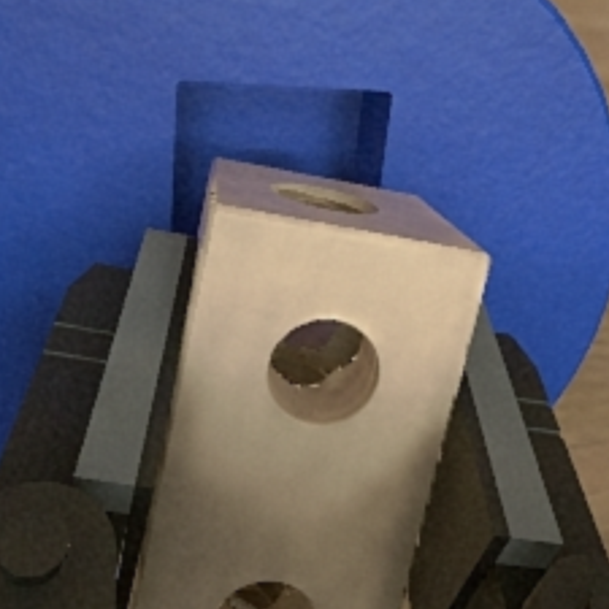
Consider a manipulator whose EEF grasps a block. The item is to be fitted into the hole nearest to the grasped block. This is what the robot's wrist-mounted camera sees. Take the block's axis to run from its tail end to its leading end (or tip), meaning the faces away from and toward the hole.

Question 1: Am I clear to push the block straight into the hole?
Not yet. Tilt the block's tail end 10° to the far side, pivoting on its leading end. Turn it 8° counterclockwise, as seen from its tail end. Shift the block 2.8 mm right and 7.2 mm to the near side. Then push it straight in.
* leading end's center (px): [273, 379]
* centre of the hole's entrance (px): [270, 278]
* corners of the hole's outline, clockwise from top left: [176, 79], [393, 91], [346, 438], [162, 443]
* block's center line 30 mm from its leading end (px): [293, 504]
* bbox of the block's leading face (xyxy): [134, 155, 419, 578]
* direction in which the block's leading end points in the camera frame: [-0.10, -0.17, 0.98]
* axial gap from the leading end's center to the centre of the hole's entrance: 16.3 mm
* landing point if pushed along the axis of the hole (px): [262, 320]
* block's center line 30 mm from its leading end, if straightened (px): [306, 545]
